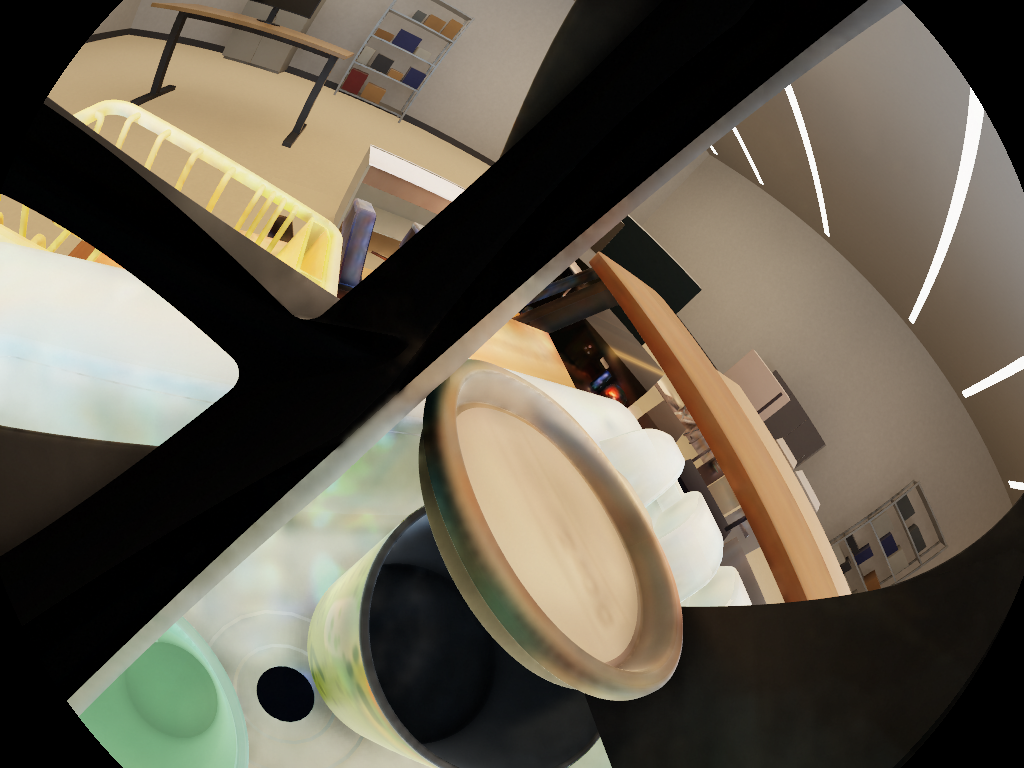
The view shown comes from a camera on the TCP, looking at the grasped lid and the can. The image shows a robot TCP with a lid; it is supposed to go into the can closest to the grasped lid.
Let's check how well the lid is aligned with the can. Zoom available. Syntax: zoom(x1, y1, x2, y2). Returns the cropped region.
zoom(180, 168, 780, 768)
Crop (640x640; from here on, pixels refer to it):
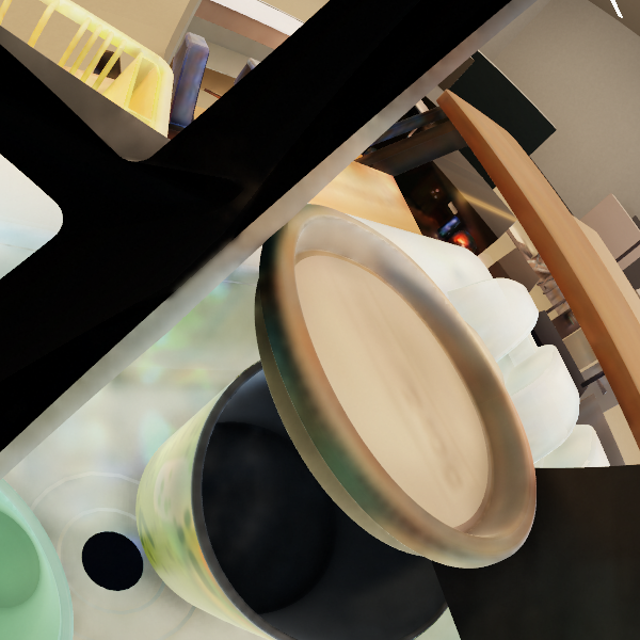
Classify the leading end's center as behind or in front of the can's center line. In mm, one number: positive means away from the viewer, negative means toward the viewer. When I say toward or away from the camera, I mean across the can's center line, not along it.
3.7
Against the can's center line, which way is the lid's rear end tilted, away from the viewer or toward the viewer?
Away
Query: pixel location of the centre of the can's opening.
[364, 494]
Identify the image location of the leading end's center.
[396, 383]
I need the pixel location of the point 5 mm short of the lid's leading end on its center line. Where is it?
[419, 368]
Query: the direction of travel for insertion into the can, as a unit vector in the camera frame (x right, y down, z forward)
[-0.59, 0.61, 0.53]
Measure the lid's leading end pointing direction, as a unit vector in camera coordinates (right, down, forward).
[-0.72, 0.63, 0.31]
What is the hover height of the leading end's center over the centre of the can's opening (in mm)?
15.0 mm
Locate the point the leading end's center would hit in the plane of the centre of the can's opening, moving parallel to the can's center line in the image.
[344, 412]
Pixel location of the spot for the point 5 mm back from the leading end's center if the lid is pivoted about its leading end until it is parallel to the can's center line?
[416, 371]
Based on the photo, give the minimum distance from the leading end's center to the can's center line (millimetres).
16.6 mm
